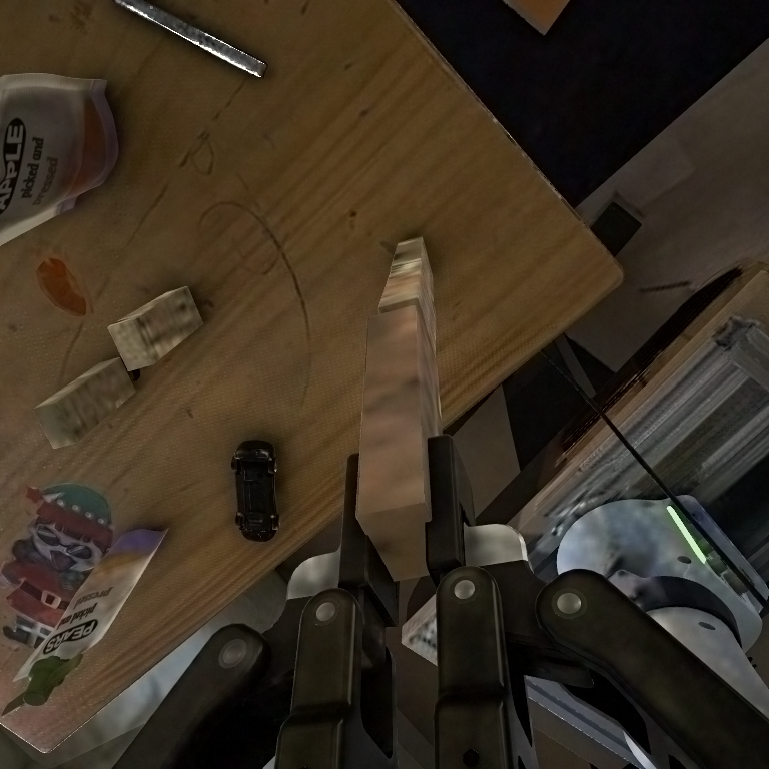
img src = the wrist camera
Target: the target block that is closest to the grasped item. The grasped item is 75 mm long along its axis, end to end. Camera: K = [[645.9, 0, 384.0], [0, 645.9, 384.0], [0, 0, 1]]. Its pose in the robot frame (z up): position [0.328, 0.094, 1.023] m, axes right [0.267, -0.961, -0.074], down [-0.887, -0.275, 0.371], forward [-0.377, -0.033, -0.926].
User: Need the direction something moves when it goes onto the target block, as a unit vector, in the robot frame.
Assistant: [0.00, 0.00, -1.00]
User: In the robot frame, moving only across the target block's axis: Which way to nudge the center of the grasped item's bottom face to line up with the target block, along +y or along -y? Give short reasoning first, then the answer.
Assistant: Move right ≈ 0.8 mm, along [0.14, -0.99, 0.00]
Move to the far side ≈ 8.4 mm, along [-0.99, -0.14, 0.00]
y: 0.8 × -0.99 + 8.4 × -0.14 = -2.0 mm
Answer: -y
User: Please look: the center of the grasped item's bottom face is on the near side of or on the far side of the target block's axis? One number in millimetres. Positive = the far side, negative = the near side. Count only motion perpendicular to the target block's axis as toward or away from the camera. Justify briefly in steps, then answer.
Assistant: Leading end at [403, 343], target block at [406, 335]
Gap along the axis ≈ 35.3 mm
Pushed straight on, it lands at [408, 312]
Its miss has a component of 22.4 px to the near side
Scale that way ≈ 2.67 px/mm
Offset = 22.4 / 2.67 = 8.4 mm
Answer: -8.4
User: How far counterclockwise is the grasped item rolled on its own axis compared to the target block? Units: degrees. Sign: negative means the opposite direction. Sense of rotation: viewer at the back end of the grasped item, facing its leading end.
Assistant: 1
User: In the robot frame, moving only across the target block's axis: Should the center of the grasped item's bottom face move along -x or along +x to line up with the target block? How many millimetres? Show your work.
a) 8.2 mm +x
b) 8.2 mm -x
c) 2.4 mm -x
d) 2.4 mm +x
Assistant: Move right ≈ 0.8 mm, along [0.14, -0.99, 0.00]
Move to the far side ≈ 8.4 mm, along [-0.99, -0.14, 0.00]
x: 0.8 × 0.14 + 8.4 × -0.99 = -8.2 mm
Answer: b
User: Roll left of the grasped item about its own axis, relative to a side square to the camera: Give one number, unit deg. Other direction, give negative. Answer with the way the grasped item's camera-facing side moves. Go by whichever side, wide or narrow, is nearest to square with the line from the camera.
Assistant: 16
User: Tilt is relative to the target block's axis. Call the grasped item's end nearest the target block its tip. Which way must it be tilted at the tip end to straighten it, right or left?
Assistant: right
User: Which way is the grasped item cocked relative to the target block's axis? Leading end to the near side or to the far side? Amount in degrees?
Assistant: 17° to the near side
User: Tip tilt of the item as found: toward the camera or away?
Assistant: As found, the tip is tilted 17° toward the camera.
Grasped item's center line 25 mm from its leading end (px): [404, 395]
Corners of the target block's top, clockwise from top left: [376, 308], [417, 296], [436, 361], [396, 371]
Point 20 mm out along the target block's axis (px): [404, 353]
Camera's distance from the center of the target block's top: 23.5 cm
